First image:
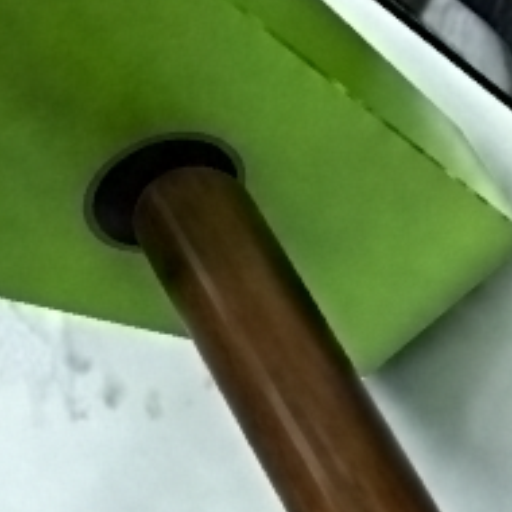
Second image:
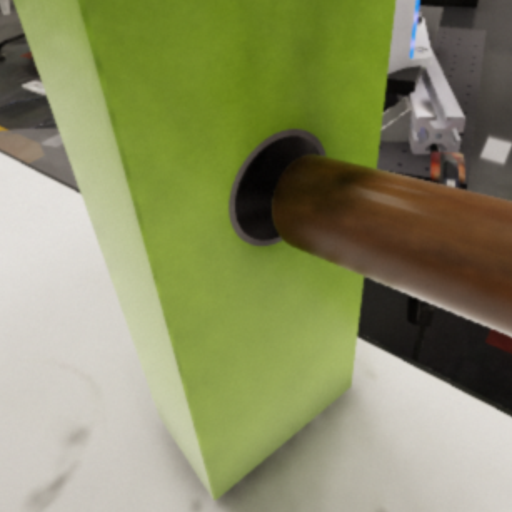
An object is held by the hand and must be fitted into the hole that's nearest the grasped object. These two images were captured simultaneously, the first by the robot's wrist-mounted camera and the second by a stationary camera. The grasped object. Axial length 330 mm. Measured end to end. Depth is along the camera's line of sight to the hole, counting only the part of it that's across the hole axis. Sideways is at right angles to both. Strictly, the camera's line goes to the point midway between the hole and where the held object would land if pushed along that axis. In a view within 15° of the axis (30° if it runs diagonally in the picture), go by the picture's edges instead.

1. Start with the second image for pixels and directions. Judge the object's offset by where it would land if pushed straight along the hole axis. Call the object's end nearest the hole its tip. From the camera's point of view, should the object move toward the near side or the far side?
Toward the near side.
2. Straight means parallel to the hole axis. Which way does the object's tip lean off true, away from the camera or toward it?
Away
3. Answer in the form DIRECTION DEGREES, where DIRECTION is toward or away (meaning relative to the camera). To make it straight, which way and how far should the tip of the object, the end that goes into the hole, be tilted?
toward 6
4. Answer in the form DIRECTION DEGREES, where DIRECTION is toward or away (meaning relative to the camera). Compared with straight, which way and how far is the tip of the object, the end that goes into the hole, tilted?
away 6
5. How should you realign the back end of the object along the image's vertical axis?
Tilt it down
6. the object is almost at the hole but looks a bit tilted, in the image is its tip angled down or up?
its tip is angled down.
